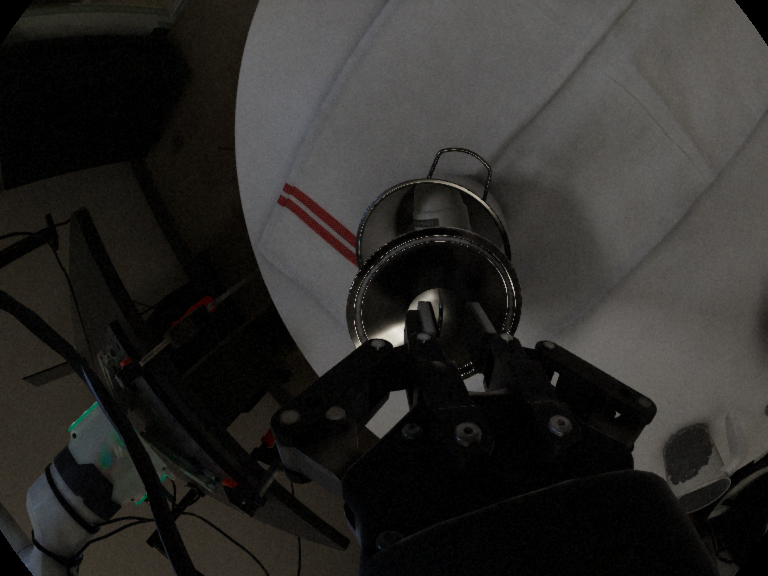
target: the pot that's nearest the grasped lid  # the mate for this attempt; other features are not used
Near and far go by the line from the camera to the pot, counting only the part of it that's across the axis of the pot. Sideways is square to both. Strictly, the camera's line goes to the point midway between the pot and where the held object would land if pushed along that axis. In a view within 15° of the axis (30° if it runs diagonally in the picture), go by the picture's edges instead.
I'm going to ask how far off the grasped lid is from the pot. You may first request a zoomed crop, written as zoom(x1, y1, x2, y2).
zoom(220, 150, 580, 510)
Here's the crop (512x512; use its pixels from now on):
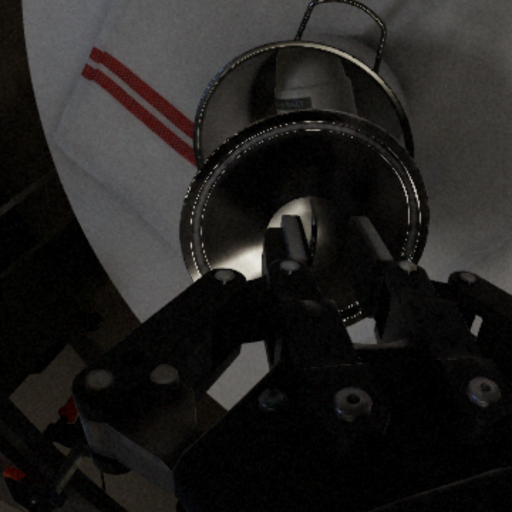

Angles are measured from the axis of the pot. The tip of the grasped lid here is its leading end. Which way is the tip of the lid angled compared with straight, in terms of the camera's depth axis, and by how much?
Away from the camera, 12°

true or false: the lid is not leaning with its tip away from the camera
false

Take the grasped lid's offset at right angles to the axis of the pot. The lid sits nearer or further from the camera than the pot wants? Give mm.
Further, 17.8 mm.

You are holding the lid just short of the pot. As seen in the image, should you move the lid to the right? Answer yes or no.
No
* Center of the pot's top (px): [297, 156]
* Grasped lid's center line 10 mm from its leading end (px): [311, 245]
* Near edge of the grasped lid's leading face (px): [353, 132]
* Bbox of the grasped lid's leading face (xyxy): [197, 125, 412, 320]
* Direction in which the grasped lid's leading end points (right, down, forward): [0.02, -0.38, 0.92]
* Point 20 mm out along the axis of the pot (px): [284, 176]
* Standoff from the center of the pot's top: 20.4 mm
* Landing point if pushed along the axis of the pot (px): [318, 209]
